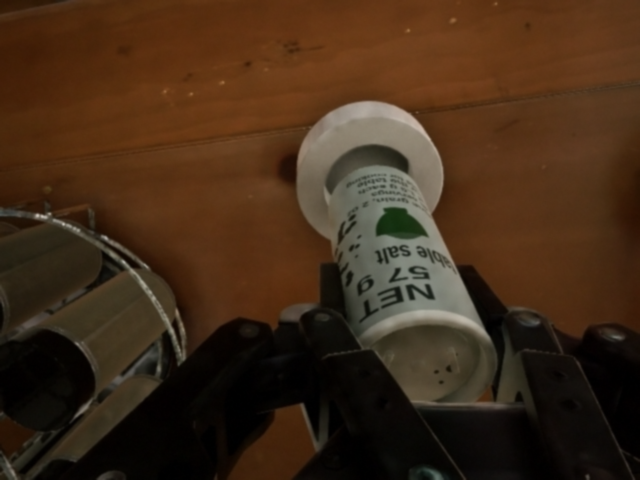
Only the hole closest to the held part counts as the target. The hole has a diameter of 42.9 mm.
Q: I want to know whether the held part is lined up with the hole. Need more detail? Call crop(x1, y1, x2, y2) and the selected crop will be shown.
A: crop(180, 90, 560, 470)
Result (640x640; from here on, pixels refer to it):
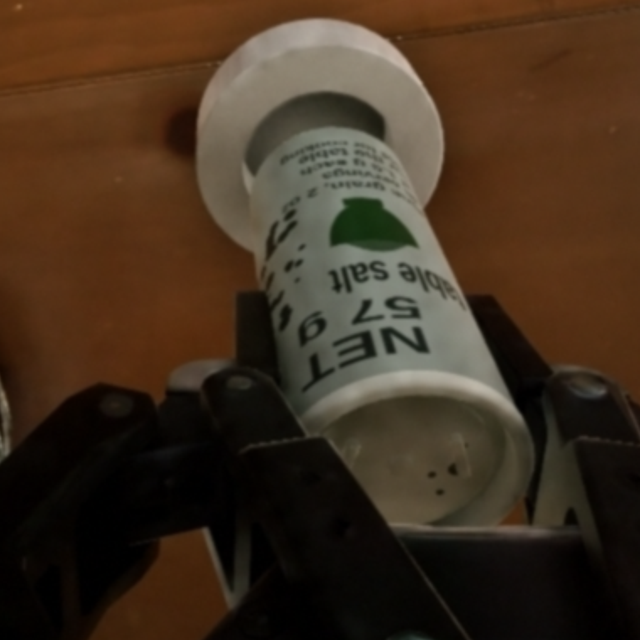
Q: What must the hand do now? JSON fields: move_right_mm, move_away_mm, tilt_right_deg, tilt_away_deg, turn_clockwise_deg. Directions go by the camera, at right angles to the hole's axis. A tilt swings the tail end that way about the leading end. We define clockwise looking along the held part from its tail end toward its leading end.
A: {"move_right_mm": 0.3, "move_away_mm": -1.8, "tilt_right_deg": 0, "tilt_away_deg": 0, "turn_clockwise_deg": 0}
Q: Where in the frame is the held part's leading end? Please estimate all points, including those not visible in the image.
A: (327, 197)
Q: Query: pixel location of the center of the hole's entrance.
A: (319, 164)
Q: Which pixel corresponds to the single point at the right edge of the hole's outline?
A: (396, 143)
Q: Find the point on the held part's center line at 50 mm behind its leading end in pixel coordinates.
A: (357, 311)
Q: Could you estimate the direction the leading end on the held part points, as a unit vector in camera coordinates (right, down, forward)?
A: [-0.03, -0.53, 0.85]
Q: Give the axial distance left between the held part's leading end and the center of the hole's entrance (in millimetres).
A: 16 mm
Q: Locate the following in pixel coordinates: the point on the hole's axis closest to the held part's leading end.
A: (327, 191)
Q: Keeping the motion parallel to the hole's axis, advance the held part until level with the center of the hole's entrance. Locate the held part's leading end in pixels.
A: (320, 170)
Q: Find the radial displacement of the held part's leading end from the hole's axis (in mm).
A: 2 mm
